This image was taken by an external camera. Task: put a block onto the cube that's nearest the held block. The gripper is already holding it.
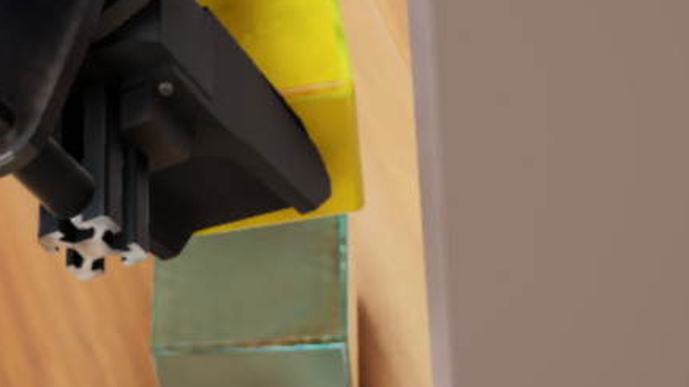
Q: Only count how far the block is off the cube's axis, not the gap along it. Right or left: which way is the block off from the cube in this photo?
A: It's off to the right.
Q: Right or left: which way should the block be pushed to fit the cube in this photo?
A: It should be pushed to the left.
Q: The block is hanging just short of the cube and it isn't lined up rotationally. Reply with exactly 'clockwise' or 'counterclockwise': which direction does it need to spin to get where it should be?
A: clockwise
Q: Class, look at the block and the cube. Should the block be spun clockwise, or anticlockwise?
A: clockwise
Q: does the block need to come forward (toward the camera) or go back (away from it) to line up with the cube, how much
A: forward, 2.6 mm
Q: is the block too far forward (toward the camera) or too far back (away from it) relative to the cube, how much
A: too far back, 2.6 mm
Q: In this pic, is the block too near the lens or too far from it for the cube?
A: Too far
